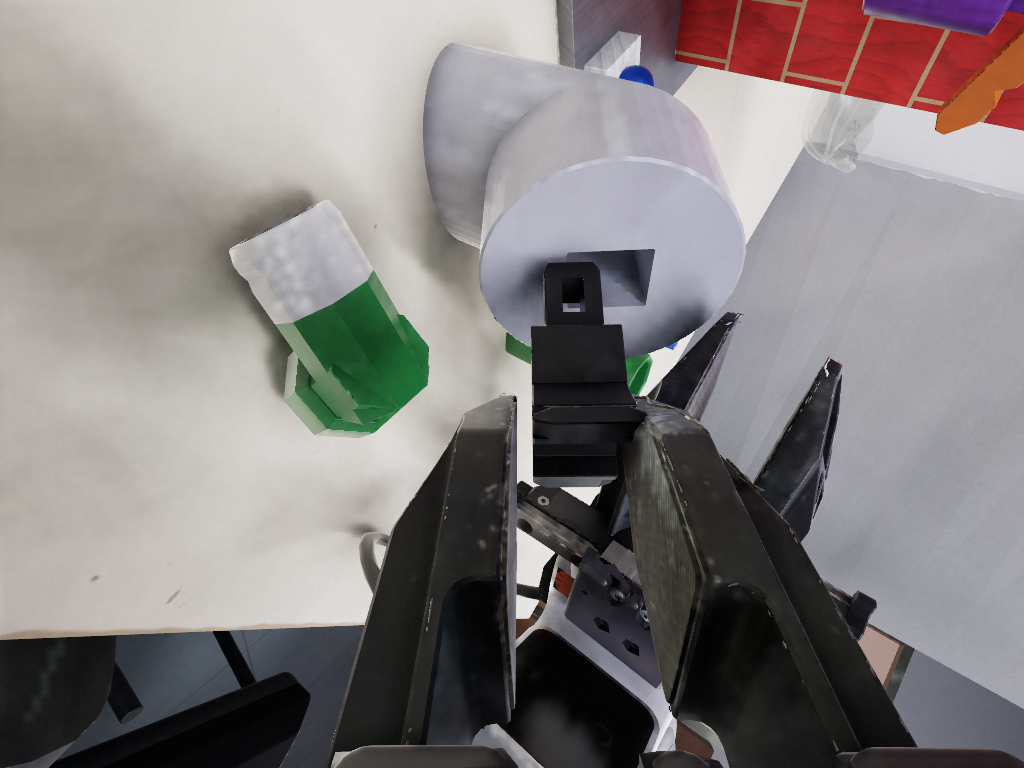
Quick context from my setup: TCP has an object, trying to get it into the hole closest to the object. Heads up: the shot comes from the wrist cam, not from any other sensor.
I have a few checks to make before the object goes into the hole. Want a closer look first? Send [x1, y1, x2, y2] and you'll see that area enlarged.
[330, 200, 700, 570]
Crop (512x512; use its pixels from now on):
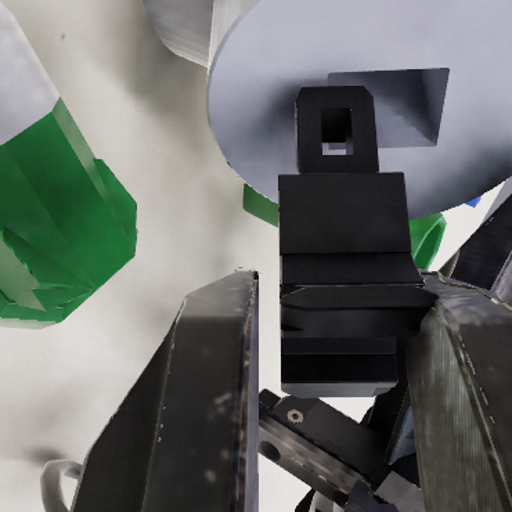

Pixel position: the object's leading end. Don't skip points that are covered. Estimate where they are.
(331, 100)

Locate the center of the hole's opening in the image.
(384, 111)

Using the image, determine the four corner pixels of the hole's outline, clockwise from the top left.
(327, 72), (450, 67), (436, 146), (326, 150)

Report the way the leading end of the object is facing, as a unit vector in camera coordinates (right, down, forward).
[0.00, -0.92, 0.40]

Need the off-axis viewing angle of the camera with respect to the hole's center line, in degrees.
42.4°

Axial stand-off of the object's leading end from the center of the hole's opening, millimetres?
2 mm

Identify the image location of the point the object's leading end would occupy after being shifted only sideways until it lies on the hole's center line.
(385, 118)

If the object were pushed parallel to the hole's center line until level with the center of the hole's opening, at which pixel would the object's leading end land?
(331, 93)

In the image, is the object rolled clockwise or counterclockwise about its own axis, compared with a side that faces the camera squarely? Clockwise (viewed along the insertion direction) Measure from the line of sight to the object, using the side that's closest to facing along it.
clockwise

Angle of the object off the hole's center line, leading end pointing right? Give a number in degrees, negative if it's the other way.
1.2

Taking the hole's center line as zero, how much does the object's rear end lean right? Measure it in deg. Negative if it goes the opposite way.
-1.2

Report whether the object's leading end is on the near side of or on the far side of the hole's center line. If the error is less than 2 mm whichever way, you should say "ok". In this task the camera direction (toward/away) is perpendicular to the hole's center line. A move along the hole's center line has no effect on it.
near side

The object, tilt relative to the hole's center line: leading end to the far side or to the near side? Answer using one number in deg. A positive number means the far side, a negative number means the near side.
-13.4

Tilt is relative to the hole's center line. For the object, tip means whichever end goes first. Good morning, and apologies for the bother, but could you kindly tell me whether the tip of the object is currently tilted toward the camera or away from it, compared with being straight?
Toward
